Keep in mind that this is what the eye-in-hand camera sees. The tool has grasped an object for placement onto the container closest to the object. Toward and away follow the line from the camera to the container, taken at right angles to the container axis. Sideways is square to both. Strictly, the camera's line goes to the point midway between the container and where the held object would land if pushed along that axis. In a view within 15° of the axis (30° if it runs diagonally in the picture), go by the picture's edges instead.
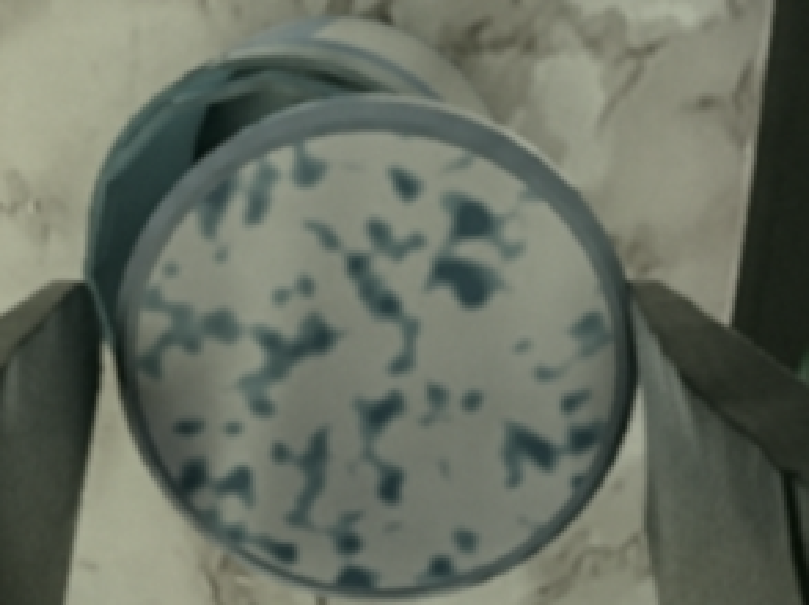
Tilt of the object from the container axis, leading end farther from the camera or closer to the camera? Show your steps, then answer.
If it were straight, the object would be seen about 24° from end-on
It's seen about 17° from end-on
Its tail end leans 24 - 17 = 7° closer to the camera, so its leading end points farther from the camera
Final answer: farther
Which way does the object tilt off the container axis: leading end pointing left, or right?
left
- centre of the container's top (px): (271, 281)
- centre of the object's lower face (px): (377, 347)
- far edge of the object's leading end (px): (270, 546)
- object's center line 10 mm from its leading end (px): (373, 371)
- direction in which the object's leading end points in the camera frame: [-0.03, -0.14, 0.99]
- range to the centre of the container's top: 17.3 cm
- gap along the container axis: 17.2 mm
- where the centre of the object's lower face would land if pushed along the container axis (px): (394, 301)
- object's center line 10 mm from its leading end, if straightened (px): (366, 378)
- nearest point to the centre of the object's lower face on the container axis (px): (242, 323)
